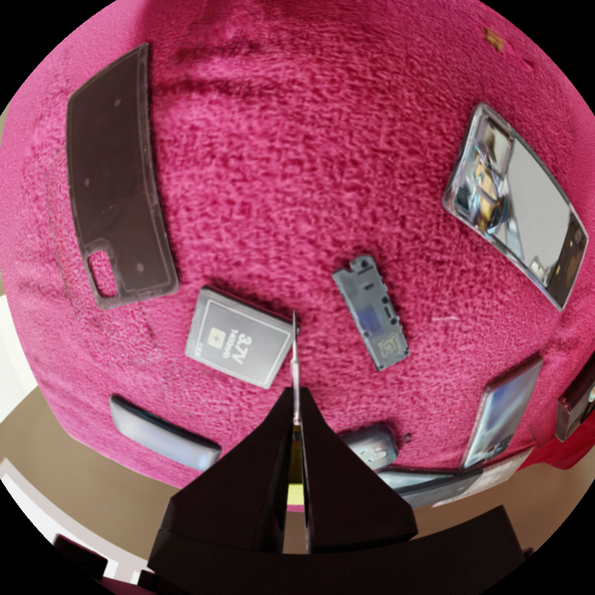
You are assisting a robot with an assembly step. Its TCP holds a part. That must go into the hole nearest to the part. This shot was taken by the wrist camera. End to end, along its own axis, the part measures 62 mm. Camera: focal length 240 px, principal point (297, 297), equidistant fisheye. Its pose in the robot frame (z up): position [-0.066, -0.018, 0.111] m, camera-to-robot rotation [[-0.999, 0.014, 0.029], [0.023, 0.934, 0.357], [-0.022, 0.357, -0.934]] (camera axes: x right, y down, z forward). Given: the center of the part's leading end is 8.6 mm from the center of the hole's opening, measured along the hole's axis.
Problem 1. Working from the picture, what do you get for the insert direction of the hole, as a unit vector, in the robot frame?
[0.00, 1.00, 0.00]
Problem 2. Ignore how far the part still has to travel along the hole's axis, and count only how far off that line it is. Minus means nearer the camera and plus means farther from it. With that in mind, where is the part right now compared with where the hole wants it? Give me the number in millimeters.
+2.6 mm
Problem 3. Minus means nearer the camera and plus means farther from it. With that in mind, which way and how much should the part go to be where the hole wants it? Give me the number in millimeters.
-2.6 mm
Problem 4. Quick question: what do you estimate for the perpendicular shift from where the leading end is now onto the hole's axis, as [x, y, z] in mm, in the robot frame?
[0.2, 0.0, 2.6]
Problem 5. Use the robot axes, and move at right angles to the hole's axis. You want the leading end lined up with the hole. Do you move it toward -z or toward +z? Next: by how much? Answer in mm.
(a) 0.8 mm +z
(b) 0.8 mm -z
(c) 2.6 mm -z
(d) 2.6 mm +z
d
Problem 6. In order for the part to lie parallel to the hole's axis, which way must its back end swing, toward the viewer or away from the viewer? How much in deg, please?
0 degrees
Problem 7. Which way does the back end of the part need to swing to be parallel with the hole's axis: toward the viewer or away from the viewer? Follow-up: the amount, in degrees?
0 degrees
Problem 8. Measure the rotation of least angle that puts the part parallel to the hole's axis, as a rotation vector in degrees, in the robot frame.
[0, 0, 0]
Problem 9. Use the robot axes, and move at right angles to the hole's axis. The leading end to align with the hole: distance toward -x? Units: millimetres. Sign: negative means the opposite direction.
-0.2
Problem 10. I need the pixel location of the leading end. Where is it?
(297, 422)
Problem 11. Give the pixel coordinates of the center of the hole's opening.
(297, 436)
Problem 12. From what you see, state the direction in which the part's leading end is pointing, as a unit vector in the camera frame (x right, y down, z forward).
[0.02, 0.93, 0.36]
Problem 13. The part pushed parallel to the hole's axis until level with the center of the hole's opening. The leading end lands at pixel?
(297, 432)
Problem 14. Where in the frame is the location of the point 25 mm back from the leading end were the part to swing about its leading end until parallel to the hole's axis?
(296, 387)
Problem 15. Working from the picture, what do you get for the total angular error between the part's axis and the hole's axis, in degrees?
0
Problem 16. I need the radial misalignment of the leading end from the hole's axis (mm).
2.6
